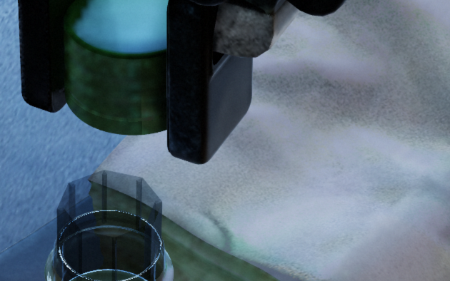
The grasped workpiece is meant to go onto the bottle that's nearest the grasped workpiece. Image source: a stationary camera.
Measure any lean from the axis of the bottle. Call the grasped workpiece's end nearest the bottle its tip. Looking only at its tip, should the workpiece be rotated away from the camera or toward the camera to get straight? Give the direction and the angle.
Away from the camera, 4°
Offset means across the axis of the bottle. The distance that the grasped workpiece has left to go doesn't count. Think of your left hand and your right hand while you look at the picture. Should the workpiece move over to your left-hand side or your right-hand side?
It should move over to the left-hand side.
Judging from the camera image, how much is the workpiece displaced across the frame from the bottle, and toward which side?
4 mm toward the right
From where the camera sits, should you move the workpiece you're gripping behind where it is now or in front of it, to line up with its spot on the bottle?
Behind
